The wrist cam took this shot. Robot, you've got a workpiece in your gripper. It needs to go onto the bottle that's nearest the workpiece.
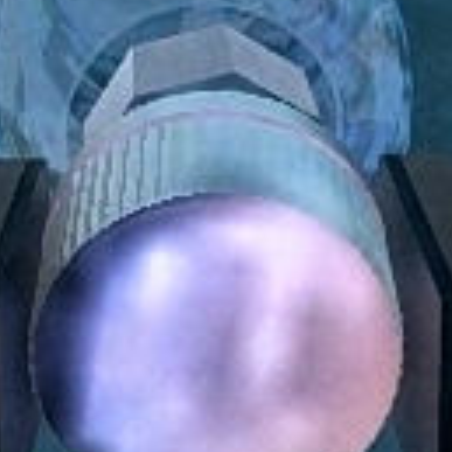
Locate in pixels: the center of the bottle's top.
(213, 198)

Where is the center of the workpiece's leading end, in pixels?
(214, 248)

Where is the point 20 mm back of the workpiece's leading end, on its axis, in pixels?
(216, 363)

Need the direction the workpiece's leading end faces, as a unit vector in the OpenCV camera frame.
[-0.02, -0.24, 0.97]

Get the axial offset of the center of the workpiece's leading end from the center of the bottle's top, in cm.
1.0 cm

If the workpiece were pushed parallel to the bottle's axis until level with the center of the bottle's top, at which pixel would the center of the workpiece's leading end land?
(208, 206)

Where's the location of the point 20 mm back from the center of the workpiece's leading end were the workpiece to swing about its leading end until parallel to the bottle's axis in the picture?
(229, 350)

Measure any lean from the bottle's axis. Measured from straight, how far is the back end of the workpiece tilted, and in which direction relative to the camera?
3°, away from the camera
